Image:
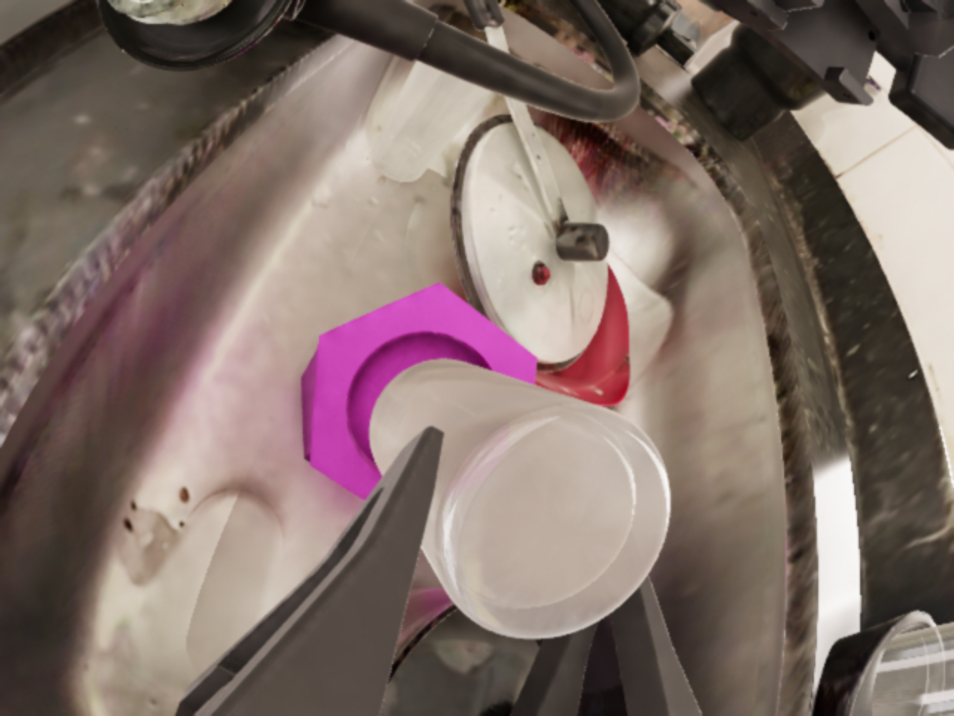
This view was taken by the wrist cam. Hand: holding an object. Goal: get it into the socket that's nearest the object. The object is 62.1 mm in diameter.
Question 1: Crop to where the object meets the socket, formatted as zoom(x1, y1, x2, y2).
zoom(260, 240, 650, 630)
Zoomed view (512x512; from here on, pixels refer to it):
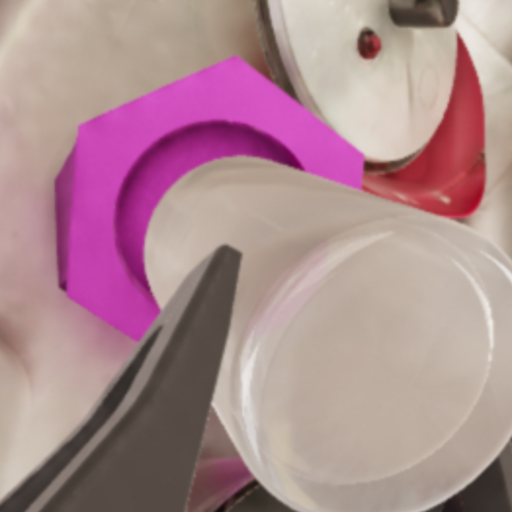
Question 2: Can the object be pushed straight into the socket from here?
No. Shift the object 6.8 mm left and 8.8 mm up in the image. Then slide it straight in.
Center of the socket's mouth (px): [218, 225]
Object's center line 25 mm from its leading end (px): [256, 270]
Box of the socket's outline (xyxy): [113, 120, 318, 325]
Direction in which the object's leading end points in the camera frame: [-0.25, -0.05, 0.97]
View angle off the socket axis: 13 degrees
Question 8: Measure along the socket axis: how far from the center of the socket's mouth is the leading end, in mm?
Hard to tell from nearly end-on: probably 0 to 19 mm. A look from the side would help.
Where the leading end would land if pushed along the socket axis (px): [239, 251]
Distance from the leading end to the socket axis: 11.1 mm
